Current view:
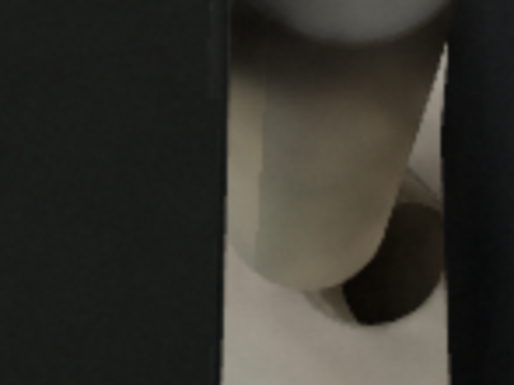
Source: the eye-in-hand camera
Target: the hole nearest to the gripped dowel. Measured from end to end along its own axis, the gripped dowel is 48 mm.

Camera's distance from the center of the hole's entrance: 12.8 cm
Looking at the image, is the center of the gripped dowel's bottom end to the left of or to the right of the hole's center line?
Left
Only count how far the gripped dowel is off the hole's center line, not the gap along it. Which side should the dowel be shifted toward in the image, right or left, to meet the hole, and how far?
Right, 2.1 mm
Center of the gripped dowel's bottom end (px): [303, 205]
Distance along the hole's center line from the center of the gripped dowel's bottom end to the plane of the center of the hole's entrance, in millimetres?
Unclear when looking along the axis: probably 3 to 17 mm. A side view would settle it.
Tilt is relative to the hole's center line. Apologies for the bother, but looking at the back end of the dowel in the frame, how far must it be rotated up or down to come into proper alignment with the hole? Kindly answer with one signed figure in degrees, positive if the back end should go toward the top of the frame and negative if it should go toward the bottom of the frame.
-4°
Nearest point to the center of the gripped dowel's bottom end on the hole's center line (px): [342, 221]
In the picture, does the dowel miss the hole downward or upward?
It misses upward in the picture.
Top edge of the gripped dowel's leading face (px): [299, 122]
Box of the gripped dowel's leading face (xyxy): [219, 122, 387, 292]
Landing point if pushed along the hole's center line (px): [328, 225]
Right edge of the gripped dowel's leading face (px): [387, 205]
